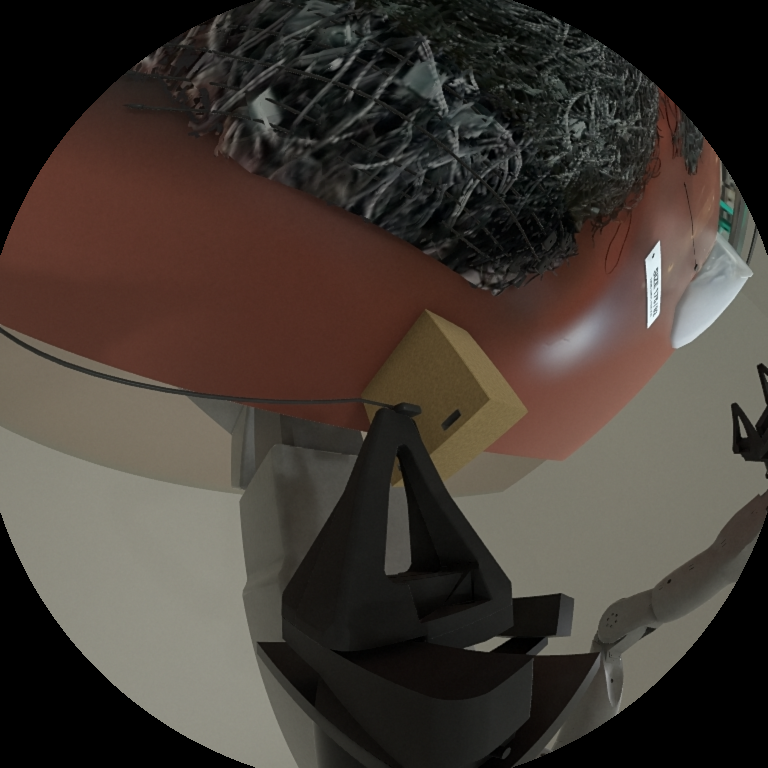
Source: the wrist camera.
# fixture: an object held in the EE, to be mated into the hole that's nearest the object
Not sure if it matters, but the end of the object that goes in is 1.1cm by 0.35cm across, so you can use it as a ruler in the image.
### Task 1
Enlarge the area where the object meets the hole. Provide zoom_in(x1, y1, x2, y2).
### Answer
zoom_in(330, 320, 510, 500)
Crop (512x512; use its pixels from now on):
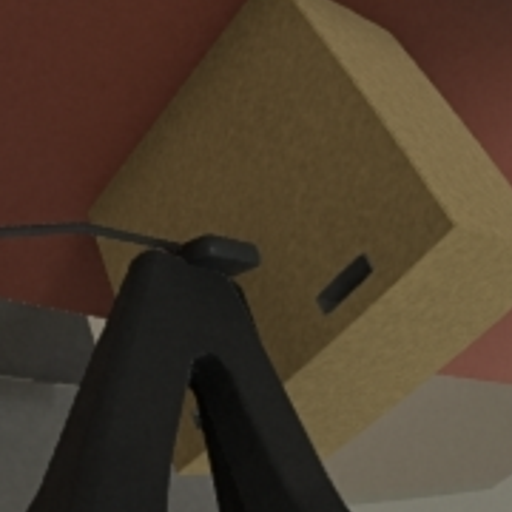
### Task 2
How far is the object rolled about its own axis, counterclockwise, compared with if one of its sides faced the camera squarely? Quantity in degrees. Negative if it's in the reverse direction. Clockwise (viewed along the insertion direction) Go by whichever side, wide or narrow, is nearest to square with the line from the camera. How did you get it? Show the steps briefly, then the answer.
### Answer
Across its leading end, its midline runs from (235, 255) to (238, 277)
Square to the camera, that would run from (238, 254) to (234, 277)
So it's rolled about 24° counterclockwise
So: 24
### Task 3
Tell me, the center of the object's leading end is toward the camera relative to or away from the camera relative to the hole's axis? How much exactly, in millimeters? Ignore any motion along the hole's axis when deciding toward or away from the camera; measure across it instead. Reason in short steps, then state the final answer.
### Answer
Leading end at (236, 266), hole at (344, 284)
Gap along the axis ≈ 23.9 mm
Pushed straight in, it lands at (343, 285)
Its miss has a component of 0.1 px away from the camera
Scale that way ≈ 4.72 px/mm
Offset = 0.1 / 4.72 = 0.0 mm
So: 0.0 mm
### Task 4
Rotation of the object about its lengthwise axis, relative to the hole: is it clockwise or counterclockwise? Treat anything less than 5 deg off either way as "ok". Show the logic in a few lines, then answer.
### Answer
Across its leading end, its midline runs from (235, 255) to (238, 277)
Matched to the hole, that would run from (232, 257) to (241, 275)
So it's rolled about 22° clockwise
So: clockwise
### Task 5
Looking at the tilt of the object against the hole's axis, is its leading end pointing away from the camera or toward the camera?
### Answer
away
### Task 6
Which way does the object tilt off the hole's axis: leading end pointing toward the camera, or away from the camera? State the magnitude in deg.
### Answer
3 deg away
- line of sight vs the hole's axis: 40 deg
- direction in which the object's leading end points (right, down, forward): [0.76, 0.20, 0.62]
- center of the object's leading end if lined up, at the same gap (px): (237, 264)
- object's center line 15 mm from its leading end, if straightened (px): (152, 250)
